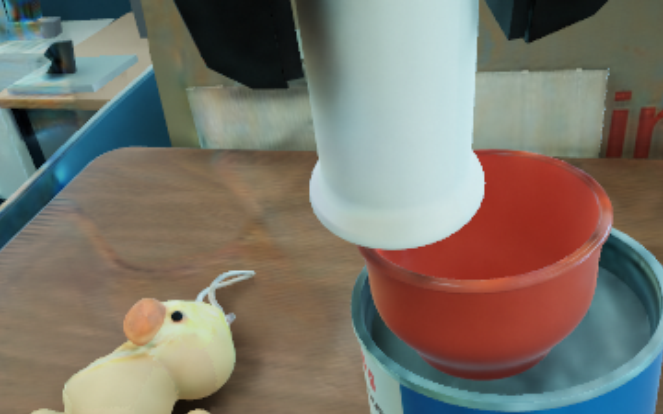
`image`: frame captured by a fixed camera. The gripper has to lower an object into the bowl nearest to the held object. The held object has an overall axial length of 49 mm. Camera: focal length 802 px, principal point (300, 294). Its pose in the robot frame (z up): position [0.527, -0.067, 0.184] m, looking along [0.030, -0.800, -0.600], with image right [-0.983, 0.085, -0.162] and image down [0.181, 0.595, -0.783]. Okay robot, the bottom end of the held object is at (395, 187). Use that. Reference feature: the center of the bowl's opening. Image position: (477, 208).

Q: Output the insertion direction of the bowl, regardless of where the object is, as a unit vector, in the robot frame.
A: [0.00, 0.00, -1.00]
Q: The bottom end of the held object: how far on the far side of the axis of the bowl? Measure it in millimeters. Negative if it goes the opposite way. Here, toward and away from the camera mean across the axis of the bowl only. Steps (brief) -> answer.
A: Lower end at (395, 187), bowl at (477, 208)
Gap along the axis ≈ 12.1 mm
Pushed straight in, it lands at (401, 245)
Its miss has a component of 30.9 px toward the camera
Scale that way ≈ 3.03 px/mm
Offset = 30.9 / 3.03 = 10.2 mm
Final answer: -10.2
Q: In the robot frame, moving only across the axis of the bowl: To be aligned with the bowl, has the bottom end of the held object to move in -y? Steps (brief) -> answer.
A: Move right ≈ 14.0 mm, along [-0.98, 0.19, 0.00]
Move away from the camera ≈ 10.2 mm, along [-0.19, -0.98, 0.00]
y: 14.0 × 0.19 + 10.2 × -0.98 = -7.3 mm
Final answer: yes
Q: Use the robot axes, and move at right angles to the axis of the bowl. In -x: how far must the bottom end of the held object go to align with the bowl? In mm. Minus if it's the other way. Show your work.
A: Move right ≈ 14.0 mm, along [-0.98, 0.19, 0.00]
Move away from the camera ≈ 10.2 mm, along [-0.19, -0.98, 0.00]
x: 14.0 × -0.98 + 10.2 × -0.19 = -15.7 mm
Final answer: 15.7
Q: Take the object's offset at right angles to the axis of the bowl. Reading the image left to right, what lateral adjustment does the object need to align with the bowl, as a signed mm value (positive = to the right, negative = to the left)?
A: +14.0 mm
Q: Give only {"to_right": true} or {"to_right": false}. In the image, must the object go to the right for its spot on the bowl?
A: {"to_right": true}
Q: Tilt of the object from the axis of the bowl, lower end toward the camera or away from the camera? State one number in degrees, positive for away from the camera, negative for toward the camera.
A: 12
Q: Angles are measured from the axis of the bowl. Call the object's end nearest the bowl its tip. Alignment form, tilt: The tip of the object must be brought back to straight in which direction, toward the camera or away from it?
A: The tip must be brought back 12° toward the camera.
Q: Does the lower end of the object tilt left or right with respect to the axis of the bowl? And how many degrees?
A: left, 3 degrees
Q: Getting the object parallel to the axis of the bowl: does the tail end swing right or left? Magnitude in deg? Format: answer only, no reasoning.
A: left, 3 degrees
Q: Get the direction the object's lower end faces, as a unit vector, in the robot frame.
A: [0.01, -0.21, -0.98]
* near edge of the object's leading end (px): (396, 250)
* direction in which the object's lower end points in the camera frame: [0.13, 0.64, 0.75]
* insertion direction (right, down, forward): [0.16, 0.78, 0.60]
